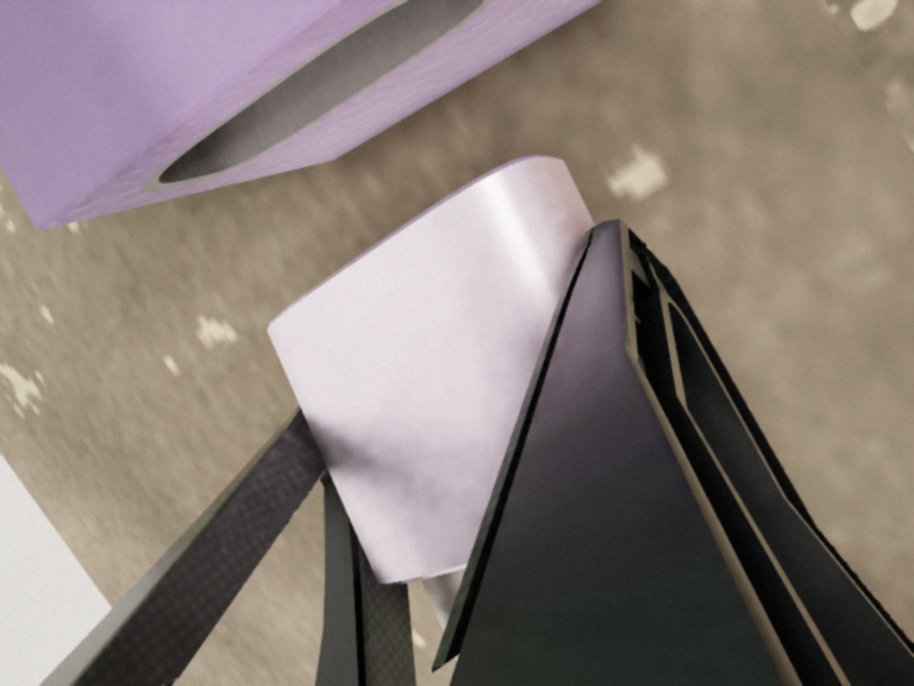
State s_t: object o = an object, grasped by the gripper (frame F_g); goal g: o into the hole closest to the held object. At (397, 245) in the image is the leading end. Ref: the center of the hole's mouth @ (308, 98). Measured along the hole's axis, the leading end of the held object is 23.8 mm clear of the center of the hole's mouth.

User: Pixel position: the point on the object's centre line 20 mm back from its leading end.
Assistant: (454, 369)

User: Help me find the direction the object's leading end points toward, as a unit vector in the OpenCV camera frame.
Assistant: [-0.42, -0.91, 0.07]

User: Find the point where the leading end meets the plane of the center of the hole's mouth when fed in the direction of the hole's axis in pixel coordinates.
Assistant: (325, 90)

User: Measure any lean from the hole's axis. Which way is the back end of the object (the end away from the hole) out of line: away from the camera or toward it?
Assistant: Toward it

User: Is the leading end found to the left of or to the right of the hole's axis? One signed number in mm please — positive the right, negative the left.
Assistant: 2.6

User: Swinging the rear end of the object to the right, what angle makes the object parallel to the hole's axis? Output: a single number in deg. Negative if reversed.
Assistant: 1

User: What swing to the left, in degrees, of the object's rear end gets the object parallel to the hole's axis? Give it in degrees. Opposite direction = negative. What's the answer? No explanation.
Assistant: -1
